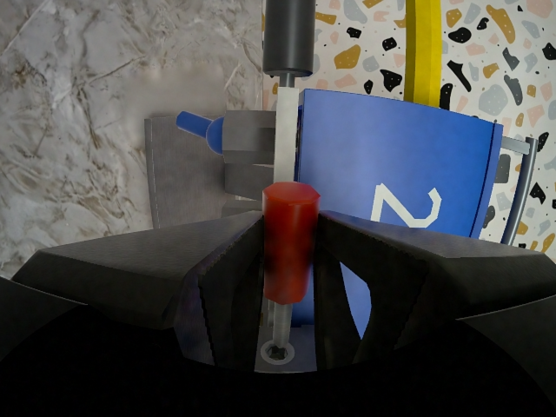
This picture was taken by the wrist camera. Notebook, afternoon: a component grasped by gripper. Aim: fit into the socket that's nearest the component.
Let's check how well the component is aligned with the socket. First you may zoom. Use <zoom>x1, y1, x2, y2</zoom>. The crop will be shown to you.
<zoom>230, 260, 330, 360</zoom>
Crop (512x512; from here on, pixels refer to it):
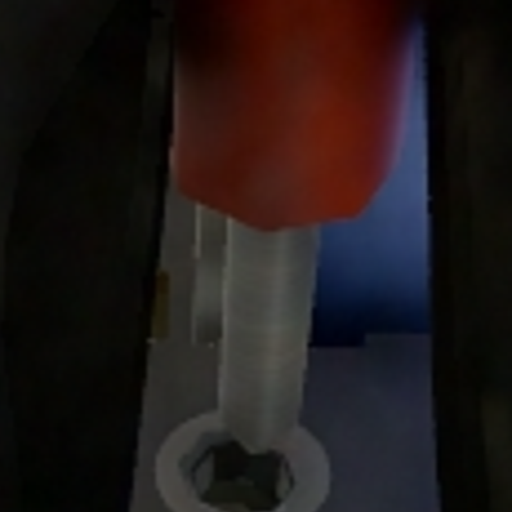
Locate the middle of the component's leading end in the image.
(256, 441)
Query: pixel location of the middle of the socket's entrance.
(242, 471)
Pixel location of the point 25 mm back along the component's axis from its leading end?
(271, 262)
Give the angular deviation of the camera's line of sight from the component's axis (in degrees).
35 deg
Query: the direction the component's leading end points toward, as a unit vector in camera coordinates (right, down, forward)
[-0.04, 0.90, 0.44]
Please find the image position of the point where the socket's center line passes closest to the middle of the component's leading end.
(245, 440)
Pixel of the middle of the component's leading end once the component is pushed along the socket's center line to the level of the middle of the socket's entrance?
(254, 472)
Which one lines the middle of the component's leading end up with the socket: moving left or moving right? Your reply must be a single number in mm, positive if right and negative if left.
-1
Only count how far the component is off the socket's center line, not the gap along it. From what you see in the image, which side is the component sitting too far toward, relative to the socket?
The right
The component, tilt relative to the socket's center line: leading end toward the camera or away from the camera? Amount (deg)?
Away, 6 deg
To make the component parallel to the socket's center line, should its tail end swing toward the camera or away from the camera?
Away
